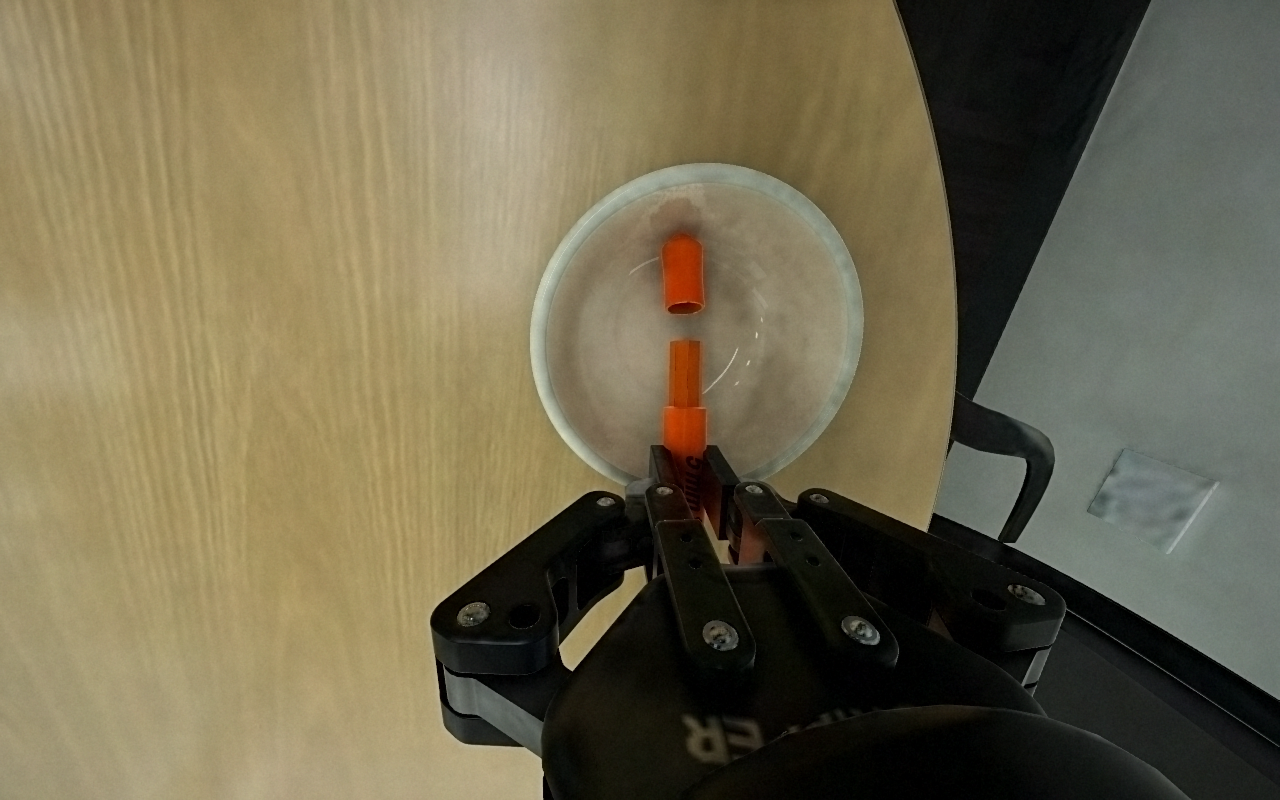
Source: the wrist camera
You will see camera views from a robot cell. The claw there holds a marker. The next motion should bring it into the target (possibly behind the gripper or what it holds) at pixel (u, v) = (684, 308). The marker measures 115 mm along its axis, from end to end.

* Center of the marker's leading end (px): (686, 341)
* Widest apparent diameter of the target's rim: 34 px
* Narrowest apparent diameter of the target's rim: 11 px
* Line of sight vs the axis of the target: 71°
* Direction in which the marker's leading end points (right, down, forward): [0.01, -1.00, -0.05]
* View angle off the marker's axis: 84°
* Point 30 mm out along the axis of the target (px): (687, 375)
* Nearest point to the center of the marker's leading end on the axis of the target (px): (686, 347)
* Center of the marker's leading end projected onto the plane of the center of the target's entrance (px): (684, 300)

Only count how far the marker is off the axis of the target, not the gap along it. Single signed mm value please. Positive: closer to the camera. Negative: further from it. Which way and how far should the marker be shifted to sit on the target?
-9.9

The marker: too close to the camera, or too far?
Too close

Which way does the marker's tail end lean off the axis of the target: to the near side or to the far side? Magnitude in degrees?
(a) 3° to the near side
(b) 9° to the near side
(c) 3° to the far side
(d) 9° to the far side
d

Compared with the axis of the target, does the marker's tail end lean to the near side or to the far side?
Far side

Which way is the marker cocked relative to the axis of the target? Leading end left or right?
Right
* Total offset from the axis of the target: 9.9 mm
